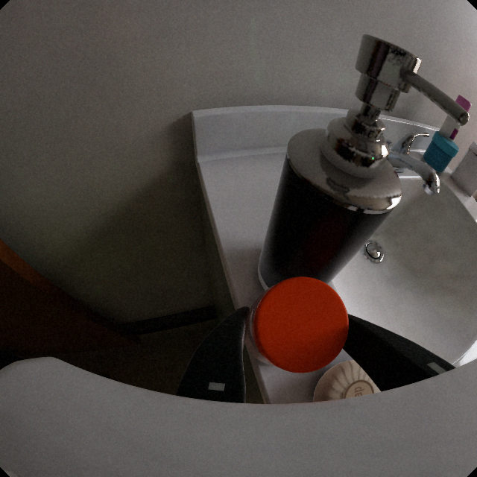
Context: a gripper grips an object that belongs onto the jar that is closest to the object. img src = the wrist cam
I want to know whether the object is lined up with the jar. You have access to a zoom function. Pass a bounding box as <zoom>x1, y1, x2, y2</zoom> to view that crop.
<zoom>190, 260, 360, 430</zoom>
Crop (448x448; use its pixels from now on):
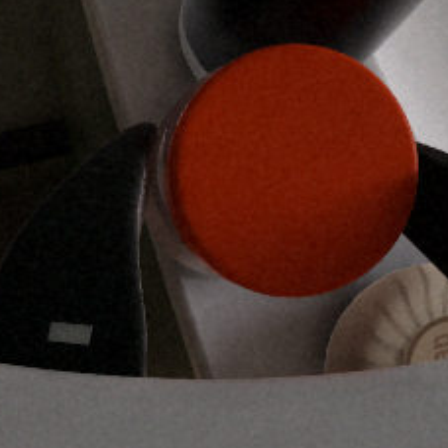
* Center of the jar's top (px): (267, 154)
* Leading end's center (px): (281, 175)
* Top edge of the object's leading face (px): (273, 63)
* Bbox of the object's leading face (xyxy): [163, 63, 388, 291]
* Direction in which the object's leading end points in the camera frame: [-0.01, 0.46, 0.89]
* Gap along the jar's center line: 3.7 mm
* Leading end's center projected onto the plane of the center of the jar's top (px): (277, 178)

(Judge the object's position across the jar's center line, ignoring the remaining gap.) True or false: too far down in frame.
True

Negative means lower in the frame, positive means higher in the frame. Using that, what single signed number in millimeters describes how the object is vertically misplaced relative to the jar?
-6.1 mm

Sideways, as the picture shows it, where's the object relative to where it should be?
Too far right

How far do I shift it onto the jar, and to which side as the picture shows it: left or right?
2.0 mm to the left

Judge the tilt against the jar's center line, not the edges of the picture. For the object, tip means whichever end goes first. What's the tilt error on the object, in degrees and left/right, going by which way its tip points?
2° right

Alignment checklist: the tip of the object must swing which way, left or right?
left

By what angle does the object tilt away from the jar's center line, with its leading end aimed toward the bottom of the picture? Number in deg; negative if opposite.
-7

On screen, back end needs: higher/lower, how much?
Higher, 7°
